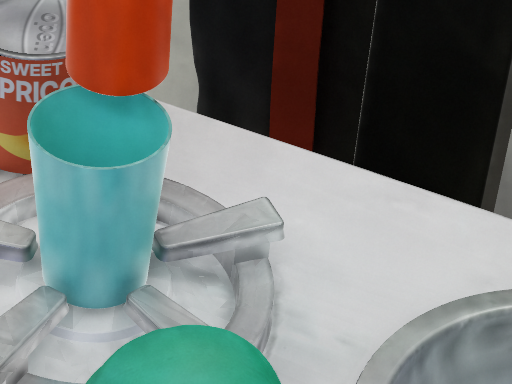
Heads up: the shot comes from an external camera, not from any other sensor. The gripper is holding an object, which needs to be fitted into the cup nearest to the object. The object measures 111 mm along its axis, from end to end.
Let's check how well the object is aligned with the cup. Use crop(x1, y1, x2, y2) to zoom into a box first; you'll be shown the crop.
crop(0, 0, 290, 290)
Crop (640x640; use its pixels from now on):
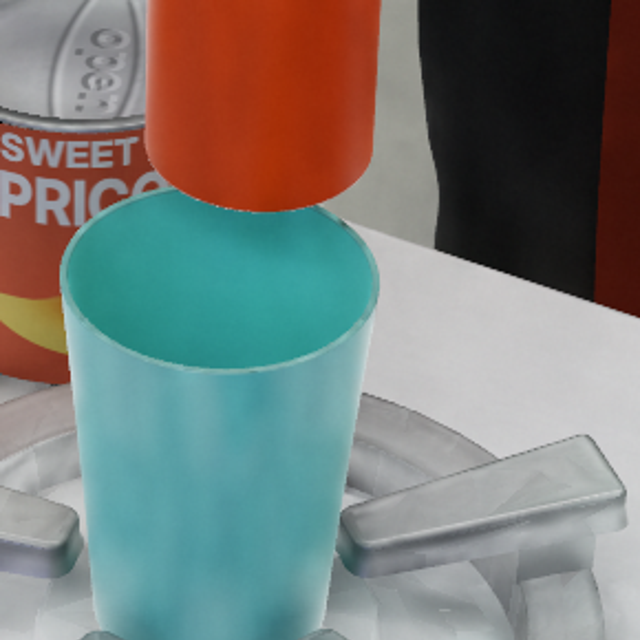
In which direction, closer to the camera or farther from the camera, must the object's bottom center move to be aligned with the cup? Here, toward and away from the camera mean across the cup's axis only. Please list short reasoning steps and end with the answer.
Bottom at (259, 147), cup at (220, 274)
Gap along the axis ≈ 14.7 mm
Pushed straight in, it lands at (255, 225)
Its miss has a component of 50.0 px farther from the camera
Scale that way ≈ 3.86 px/mm
Offset = 50.0 / 3.86 = 13.0 mm
Answer: Closer
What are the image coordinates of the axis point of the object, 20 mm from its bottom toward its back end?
(263, 38)
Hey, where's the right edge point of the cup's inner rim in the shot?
(372, 280)
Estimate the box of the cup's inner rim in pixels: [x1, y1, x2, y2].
[68, 187, 370, 366]
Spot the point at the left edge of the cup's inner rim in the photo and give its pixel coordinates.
(67, 268)
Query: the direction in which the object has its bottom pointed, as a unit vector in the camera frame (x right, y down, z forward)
[-0.08, 0.77, 0.64]
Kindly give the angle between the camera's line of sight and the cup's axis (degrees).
53°
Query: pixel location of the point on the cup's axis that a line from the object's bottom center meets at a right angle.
(223, 195)
